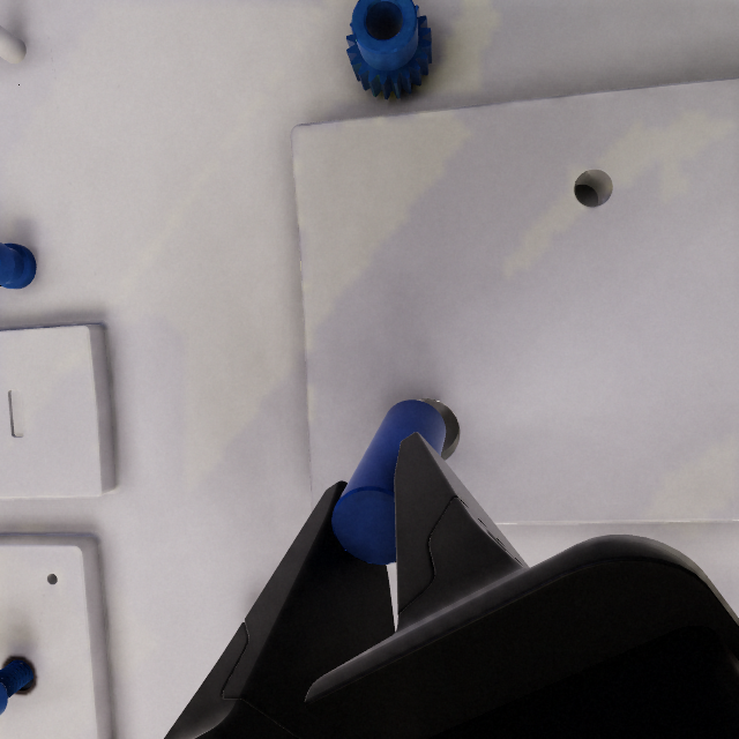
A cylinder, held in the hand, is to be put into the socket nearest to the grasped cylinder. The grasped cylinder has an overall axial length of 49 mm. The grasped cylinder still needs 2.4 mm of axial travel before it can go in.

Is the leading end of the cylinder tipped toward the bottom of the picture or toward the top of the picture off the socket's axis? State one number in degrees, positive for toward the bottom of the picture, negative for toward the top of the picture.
-11.9
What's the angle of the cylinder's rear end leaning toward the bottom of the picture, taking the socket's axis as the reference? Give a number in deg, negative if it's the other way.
11.9
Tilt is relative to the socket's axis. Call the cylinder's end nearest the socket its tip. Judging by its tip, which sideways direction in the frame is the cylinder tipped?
Right
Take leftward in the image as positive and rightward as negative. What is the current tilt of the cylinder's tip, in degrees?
-4.5°
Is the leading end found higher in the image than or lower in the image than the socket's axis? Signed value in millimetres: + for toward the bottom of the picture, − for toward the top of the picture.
-1.5
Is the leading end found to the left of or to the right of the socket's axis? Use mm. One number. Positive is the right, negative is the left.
-2.7
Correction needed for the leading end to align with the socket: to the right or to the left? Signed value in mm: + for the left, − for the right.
-2.7
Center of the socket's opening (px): (425, 432)
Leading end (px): (414, 428)
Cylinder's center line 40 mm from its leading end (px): (384, 503)
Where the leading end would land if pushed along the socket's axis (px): (415, 426)
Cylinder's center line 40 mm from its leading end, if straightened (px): (400, 461)
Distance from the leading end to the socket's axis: 3.1 mm
